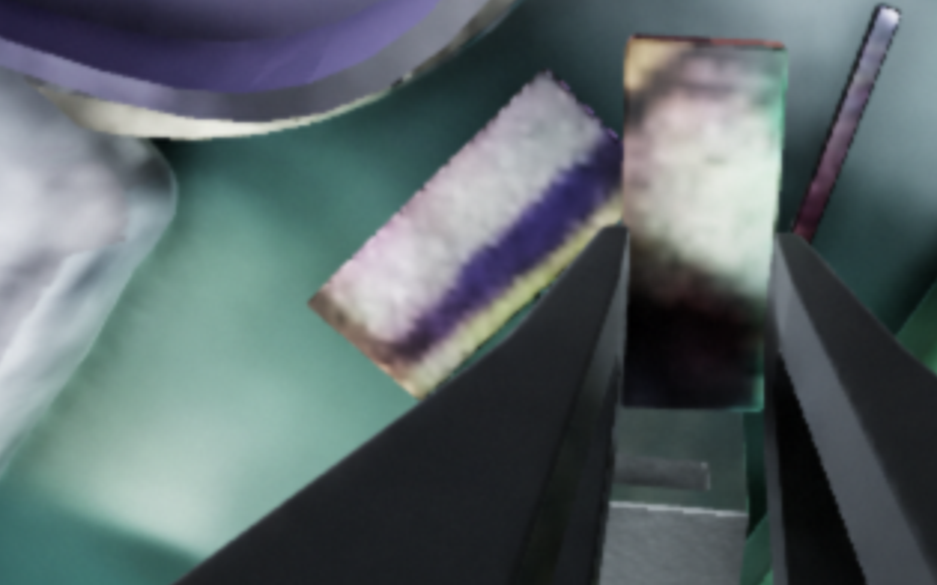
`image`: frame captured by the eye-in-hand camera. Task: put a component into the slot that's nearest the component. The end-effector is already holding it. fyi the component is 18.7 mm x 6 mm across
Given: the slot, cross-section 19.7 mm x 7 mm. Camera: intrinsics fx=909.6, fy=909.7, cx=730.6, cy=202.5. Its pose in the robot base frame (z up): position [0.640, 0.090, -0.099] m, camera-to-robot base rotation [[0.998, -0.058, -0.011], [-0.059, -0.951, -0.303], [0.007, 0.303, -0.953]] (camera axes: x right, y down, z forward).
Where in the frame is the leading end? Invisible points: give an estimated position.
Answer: (691, 400)
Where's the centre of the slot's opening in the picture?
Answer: (640, 470)
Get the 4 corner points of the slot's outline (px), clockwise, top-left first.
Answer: (574, 450), (709, 462), (709, 491), (566, 479)
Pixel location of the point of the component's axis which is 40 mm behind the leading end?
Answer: (704, 100)
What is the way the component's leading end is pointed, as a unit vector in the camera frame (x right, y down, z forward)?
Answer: [-0.05, 0.95, 0.30]
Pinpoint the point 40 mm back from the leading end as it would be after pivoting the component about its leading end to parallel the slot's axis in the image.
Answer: (725, 102)
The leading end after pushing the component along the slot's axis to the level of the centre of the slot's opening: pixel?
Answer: (680, 494)
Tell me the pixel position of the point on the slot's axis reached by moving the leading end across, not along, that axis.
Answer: (649, 378)
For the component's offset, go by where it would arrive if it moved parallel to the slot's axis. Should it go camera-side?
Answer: No.
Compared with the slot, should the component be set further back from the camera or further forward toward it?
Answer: Further back
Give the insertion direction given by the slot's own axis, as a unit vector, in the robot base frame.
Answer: [-0.17, -0.99, 0.00]
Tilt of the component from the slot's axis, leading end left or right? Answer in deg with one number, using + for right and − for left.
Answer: 3
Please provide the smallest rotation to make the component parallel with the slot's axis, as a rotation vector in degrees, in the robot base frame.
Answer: [0, 0, -3]
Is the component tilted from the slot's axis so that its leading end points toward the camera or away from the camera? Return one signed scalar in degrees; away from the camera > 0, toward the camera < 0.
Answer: 0
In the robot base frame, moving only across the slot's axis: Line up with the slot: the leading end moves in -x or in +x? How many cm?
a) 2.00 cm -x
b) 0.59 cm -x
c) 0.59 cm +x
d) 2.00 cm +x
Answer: b
